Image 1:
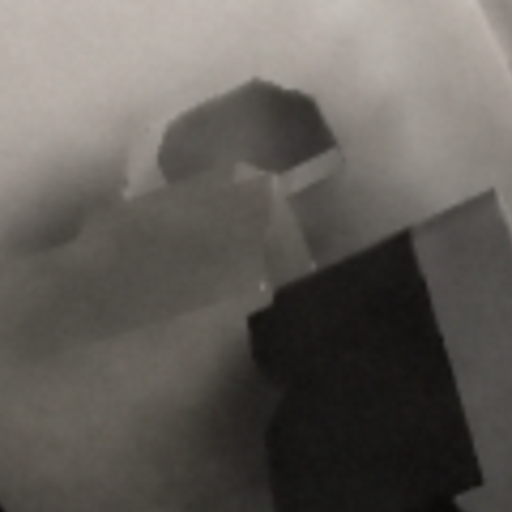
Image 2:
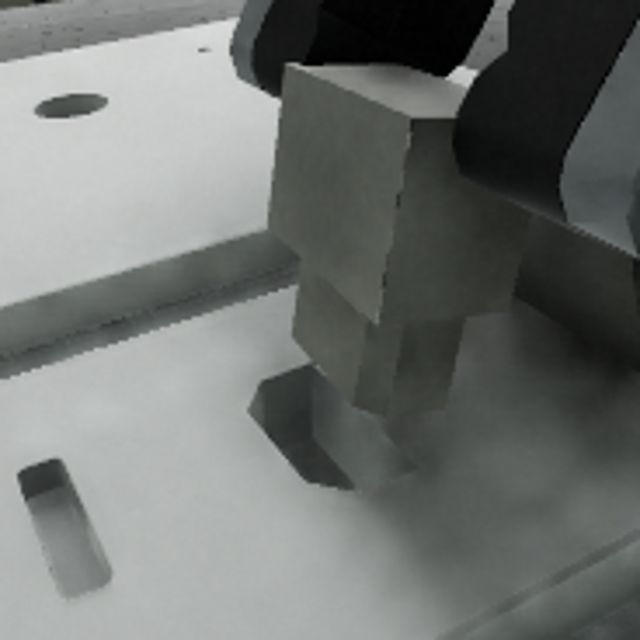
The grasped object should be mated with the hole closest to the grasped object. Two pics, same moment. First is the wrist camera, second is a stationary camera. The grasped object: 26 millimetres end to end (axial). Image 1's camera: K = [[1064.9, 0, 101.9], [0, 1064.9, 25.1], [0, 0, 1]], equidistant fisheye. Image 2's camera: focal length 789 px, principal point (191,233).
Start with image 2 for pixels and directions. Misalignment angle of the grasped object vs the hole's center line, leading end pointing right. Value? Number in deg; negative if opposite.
-7

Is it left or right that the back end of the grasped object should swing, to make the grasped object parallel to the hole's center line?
Left

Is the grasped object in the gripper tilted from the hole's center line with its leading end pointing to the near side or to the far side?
Near side

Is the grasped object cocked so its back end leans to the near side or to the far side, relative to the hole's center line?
Far side

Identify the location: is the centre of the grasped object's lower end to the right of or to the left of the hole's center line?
Right

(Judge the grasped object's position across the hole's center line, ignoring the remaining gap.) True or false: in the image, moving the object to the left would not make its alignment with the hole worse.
True

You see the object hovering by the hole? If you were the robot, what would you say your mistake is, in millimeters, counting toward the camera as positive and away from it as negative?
+1.1 mm

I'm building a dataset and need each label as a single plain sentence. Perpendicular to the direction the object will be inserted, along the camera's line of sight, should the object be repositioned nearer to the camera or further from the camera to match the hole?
It should be repositioned further from the camera.

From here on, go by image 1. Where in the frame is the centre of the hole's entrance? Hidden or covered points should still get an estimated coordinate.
(223,160)

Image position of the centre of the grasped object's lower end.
(182,231)

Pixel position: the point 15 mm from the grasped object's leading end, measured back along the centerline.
(156,330)

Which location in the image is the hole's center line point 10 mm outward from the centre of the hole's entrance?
(197,191)

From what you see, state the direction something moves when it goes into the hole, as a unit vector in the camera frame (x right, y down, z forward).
[0.30, -0.12, 0.95]

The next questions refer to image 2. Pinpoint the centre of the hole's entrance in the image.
(318,425)

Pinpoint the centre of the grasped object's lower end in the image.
(358,364)

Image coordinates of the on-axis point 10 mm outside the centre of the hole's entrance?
(317,345)

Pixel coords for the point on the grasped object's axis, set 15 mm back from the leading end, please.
(383,215)

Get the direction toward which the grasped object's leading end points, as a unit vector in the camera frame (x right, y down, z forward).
[-0.07, 0.93, 0.36]

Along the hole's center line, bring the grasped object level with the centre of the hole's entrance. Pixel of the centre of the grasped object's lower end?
(356,435)

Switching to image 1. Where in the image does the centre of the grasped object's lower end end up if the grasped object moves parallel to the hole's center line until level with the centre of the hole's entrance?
(206,201)

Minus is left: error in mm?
-1.4 mm

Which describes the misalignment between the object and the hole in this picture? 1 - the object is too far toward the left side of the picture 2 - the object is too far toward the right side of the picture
1
